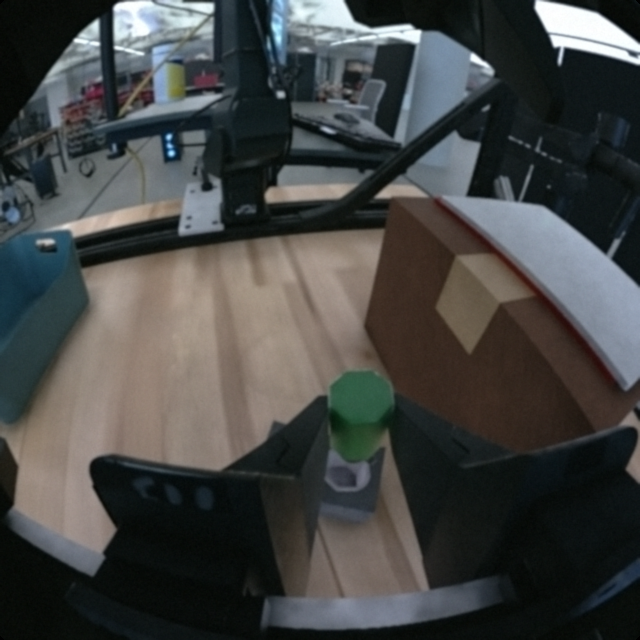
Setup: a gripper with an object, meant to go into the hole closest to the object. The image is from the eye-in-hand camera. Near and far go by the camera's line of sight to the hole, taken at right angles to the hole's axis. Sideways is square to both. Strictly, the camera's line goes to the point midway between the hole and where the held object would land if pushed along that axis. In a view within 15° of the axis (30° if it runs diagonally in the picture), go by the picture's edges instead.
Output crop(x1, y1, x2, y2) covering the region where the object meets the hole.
crop(310, 370, 470, 530)
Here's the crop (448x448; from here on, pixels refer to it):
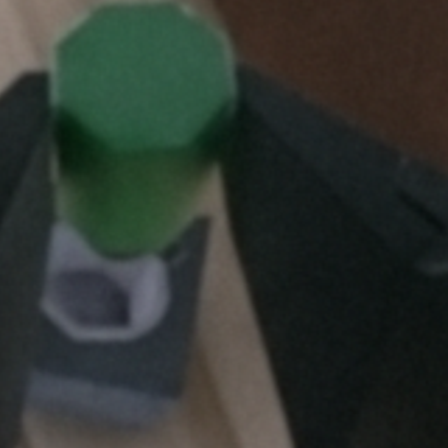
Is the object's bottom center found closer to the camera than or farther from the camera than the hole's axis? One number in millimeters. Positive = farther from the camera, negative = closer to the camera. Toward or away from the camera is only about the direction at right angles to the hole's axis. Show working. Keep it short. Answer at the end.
Bottom at [122, 224], hole at [101, 276]
Gap along the axis ≈ 31.3 mm
Pushed straight in, it lands at [95, 283]
Its miss has a component of 8.4 px closer to the camera
Scale that way ≈ 4.94 px/mm
Offset = 8.4 / 4.94 = 1.7 mm
So: -1.7
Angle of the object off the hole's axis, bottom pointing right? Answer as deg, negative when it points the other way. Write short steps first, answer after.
Bottom at [122, 224]
30 mm back along its center line: [134, 138]
If it were straight, that would be at [160, 138]
The difference has a component of 23.7 px left
At about 7.89 px/mm, that's 23.7 / 7.89 = 3.0 mm
Its upper end leans asin(3.0 / 30) = 6° that way, so its bottom points right
So: 6
